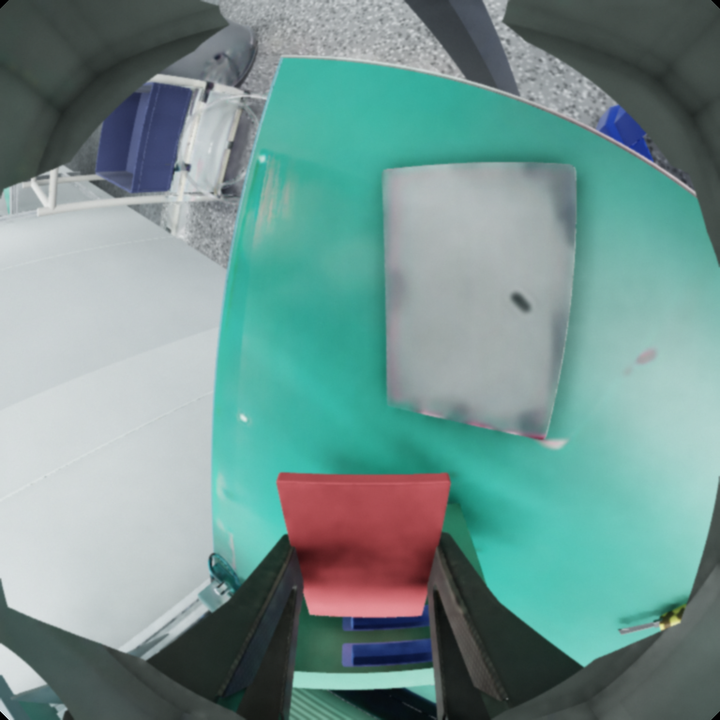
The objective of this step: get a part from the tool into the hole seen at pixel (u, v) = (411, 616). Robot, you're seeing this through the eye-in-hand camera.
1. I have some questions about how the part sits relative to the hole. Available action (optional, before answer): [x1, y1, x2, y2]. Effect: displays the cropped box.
[130, 330, 520, 720]
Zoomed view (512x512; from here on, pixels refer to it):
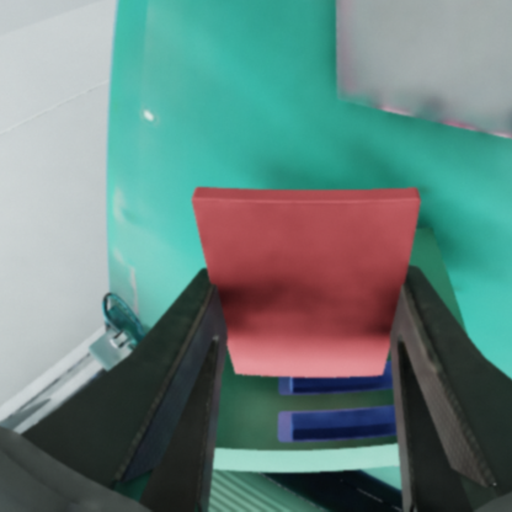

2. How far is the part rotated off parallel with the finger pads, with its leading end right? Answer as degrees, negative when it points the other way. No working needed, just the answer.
1

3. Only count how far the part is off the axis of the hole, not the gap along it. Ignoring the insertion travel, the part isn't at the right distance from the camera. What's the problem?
It's too close to the camera.

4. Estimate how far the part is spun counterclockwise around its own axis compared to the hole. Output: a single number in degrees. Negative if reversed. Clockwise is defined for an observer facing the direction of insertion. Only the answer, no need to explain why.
-3

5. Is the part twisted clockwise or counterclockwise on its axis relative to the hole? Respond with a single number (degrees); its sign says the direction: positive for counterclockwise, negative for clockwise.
-3

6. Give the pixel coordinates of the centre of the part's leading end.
(308, 371)

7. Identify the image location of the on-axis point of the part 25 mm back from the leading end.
(307, 327)

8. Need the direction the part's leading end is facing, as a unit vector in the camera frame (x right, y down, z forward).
[0.02, 0.93, 0.37]

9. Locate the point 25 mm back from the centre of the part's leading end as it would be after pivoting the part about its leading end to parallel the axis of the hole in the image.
(307, 326)

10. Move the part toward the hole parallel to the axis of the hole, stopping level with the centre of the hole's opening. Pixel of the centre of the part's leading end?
(309, 379)
